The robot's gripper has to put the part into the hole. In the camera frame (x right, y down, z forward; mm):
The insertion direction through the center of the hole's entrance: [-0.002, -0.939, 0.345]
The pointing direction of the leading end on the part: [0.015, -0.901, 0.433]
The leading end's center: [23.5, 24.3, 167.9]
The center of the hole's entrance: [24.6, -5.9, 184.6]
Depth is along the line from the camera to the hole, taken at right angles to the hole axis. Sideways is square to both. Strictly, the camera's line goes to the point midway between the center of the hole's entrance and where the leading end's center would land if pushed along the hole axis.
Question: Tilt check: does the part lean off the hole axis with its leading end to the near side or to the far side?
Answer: far side
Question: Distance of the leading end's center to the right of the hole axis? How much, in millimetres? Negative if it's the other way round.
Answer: -0.4
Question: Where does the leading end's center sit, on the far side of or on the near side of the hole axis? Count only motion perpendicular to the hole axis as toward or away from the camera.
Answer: near side
